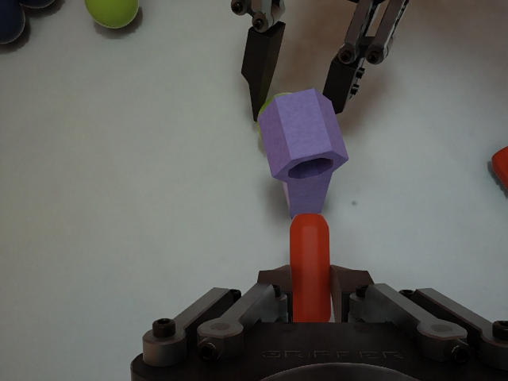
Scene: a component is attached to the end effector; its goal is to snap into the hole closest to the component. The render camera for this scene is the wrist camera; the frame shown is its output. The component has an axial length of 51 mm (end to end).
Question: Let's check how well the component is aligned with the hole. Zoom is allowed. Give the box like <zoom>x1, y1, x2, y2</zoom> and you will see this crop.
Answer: <zoom>210, 110, 450, 350</zoom>
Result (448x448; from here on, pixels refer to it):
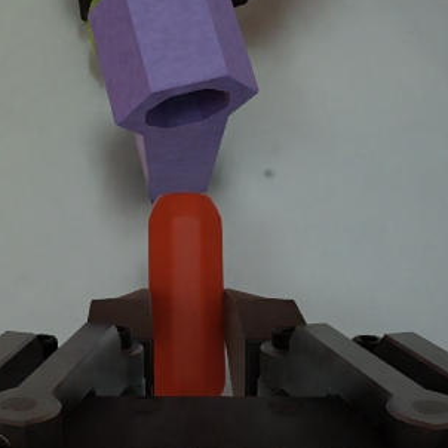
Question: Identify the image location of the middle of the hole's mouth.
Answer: (187, 109)
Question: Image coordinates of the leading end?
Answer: (184, 195)
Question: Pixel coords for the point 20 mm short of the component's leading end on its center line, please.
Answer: (185, 278)
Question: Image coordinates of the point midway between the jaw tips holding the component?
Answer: (185, 300)
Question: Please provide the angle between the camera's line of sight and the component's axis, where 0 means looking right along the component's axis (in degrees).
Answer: 81
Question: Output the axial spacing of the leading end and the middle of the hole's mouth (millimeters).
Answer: 16.7
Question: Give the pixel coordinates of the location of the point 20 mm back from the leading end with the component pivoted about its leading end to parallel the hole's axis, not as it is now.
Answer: (205, 274)
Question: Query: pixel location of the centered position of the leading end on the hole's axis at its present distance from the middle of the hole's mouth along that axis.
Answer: (205, 174)
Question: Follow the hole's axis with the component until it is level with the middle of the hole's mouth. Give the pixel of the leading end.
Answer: (167, 133)
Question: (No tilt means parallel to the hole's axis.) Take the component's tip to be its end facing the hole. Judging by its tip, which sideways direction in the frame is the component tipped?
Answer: Right
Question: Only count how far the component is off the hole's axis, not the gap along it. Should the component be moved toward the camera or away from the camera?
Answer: toward the camera
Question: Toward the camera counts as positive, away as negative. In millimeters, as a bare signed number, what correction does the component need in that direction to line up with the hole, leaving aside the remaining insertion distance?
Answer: 12.7
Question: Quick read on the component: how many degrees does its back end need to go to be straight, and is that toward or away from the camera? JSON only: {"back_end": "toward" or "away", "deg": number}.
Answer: {"back_end": "toward", "deg": 7}
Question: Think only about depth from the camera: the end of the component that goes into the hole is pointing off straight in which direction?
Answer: Toward the camera
